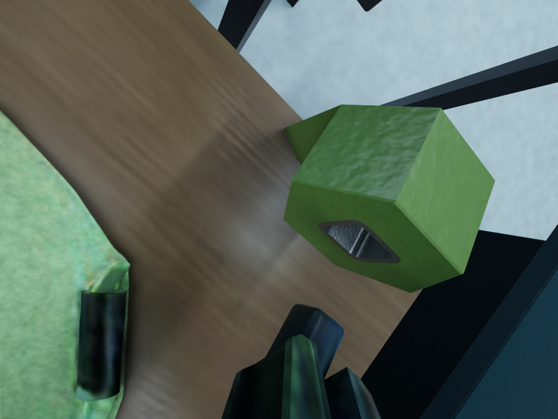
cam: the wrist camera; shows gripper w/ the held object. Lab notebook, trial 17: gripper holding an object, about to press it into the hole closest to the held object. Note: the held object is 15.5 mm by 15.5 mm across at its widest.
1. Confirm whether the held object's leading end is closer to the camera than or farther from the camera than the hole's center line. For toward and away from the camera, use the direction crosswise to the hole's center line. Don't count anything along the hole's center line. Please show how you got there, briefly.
Leading end at x=320, y=314, hole at x=357, y=242
Gap along the axis ≈ 26.9 mm
Pushed straight in, it lands at x=353, y=249
Its miss has a component of 7.8 px farther from the camera
Scale that way ≈ 1.1 px/mm
Offset = 7.8 / 1.1 = 7.1 mm
Answer: farther

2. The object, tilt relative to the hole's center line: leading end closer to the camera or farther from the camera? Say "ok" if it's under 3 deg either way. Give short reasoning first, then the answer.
If it were straight, the object would be seen about 79° from end-on
It's seen about 79° from end-on
Its back end leans 79 - 79 = 0°
Answer: ok
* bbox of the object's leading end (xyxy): [294, 299, 349, 329]
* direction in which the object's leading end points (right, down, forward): [0.50, -0.77, 0.40]
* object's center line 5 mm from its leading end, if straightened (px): x=313, y=327
